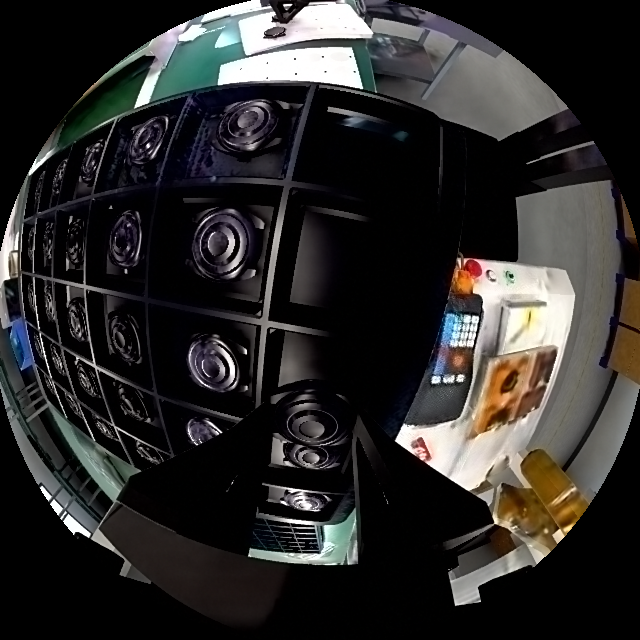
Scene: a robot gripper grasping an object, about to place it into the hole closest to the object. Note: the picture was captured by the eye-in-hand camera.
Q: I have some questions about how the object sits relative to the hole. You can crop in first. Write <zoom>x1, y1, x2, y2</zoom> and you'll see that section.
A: <zoom>210, 200, 530, 520</zoom>
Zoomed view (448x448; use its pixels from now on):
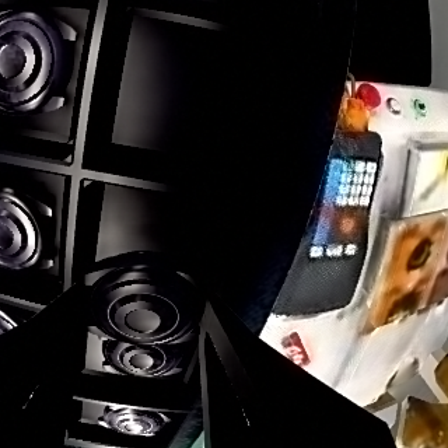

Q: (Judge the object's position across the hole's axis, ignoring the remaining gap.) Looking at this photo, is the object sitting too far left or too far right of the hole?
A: It's sitting too far left.

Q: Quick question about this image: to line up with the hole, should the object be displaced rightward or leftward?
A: It should be displaced rightward.

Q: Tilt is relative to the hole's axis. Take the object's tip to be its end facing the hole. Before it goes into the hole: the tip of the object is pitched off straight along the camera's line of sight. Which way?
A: Toward the lens

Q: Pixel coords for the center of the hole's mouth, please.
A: (165, 271)

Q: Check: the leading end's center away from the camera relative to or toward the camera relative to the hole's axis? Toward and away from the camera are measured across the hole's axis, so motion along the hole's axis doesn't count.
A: away

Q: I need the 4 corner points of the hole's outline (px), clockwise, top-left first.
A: (80, 178), (277, 211), (229, 336), (70, 315)

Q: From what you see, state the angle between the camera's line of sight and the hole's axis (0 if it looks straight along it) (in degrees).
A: 34

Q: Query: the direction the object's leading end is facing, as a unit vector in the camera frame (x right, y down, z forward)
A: [0.03, -0.36, 0.93]

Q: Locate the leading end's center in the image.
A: (145, 294)

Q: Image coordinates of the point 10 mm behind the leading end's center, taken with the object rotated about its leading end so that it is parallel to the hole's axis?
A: (144, 312)

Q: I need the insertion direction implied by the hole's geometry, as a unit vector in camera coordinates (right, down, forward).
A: [0.01, -0.26, 0.96]

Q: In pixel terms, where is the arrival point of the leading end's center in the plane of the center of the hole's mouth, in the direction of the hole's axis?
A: (145, 278)

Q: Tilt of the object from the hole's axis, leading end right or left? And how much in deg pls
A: 1° right

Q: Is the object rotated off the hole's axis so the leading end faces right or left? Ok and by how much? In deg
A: 1° right

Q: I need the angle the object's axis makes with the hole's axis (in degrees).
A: 6
